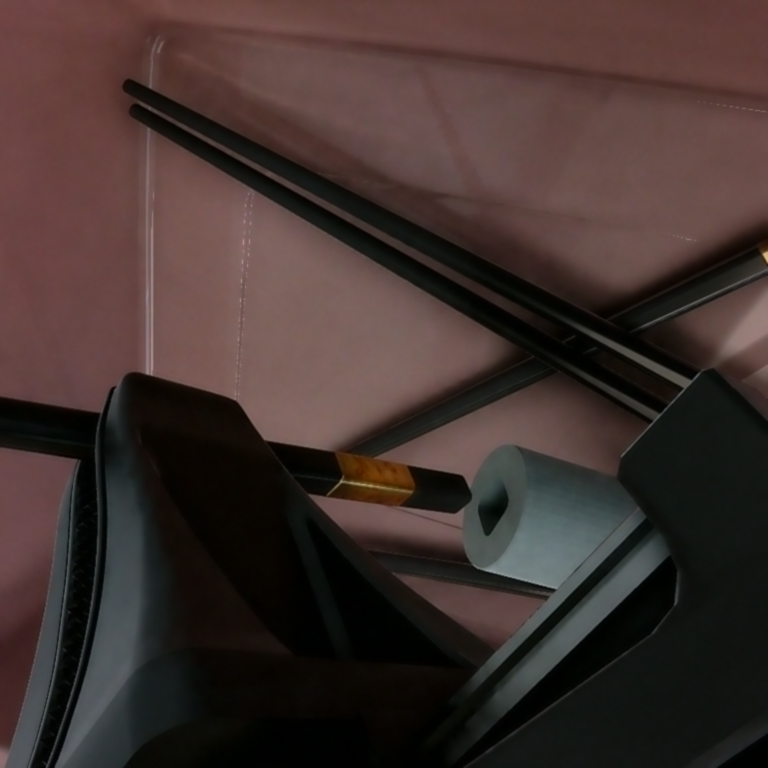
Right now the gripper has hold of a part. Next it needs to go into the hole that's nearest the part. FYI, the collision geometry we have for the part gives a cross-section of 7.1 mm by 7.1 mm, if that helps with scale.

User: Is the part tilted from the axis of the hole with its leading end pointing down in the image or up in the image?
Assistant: Up
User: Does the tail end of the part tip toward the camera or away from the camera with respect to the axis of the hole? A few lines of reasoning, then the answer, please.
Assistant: If it were straight, the part would be seen about 66° from end-on
It's seen about 42° from end-on
Its tail end leans 66 - 42 = 24° toward the camera, so its leading end points away from the camera
Final answer: Toward
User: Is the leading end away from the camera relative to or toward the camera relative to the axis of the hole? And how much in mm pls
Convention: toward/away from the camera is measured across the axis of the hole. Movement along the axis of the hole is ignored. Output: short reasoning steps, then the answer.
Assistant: Leading end at (458, 494), hole at (492, 505)
Gap along the axis ≈ 10.0 mm
Pushed straight in, it lands at (499, 506)
Its miss has a component of 6.4 px toward the camera
Scale that way ≈ 2.07 px/mm
Offset = 6.4 / 2.07 = 3.1 mm
Final answer: 3.1 mm toward
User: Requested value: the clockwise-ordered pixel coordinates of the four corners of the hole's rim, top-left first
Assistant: (499, 470), (510, 503), (486, 540), (476, 506)
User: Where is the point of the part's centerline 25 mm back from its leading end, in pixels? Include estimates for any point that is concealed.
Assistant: (375, 481)
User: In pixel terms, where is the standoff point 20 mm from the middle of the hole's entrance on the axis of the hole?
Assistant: (412, 482)
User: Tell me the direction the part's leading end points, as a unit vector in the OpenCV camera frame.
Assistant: [0.72, 0.19, 0.67]
